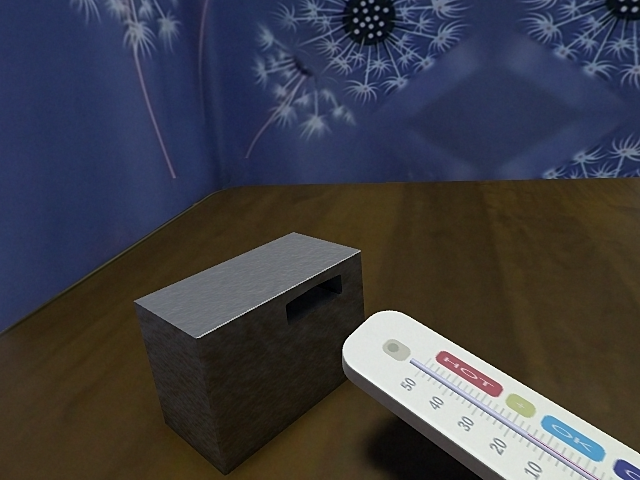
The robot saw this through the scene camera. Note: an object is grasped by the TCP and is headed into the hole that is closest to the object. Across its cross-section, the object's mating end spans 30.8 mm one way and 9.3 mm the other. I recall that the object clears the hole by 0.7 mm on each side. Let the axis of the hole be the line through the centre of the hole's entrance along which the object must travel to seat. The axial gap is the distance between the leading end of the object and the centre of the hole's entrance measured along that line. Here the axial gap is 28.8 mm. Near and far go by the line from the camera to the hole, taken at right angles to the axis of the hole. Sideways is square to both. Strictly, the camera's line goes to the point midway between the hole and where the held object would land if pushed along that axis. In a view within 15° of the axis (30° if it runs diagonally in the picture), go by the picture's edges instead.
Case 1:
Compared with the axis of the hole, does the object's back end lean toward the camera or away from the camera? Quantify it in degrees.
away, 9.9°

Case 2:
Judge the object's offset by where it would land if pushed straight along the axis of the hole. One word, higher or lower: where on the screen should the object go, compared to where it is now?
higher

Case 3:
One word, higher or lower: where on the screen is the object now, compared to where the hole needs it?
lower

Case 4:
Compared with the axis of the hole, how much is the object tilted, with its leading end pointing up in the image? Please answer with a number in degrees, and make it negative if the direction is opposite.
10.2

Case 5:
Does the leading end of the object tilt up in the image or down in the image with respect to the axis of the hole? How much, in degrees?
up, 10.2°

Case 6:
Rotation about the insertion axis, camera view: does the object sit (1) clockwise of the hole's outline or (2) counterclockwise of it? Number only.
2

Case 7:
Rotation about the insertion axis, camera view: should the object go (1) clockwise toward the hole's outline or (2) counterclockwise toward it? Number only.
1

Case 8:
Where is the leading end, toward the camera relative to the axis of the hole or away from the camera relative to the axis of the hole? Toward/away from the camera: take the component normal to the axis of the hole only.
toward

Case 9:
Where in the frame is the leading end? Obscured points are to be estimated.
(358, 333)

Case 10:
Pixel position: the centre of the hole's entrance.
(315, 298)

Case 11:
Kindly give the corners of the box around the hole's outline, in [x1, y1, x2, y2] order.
[285, 275, 342, 323]

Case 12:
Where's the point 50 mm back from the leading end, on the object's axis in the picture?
(488, 419)

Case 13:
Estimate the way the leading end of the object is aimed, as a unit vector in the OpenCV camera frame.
[-0.74, -0.41, 0.54]

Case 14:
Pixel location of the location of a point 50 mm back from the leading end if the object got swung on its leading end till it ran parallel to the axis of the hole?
(493, 389)

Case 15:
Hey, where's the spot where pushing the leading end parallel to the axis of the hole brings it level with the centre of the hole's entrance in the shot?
(302, 309)

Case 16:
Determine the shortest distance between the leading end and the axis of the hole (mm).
8 mm
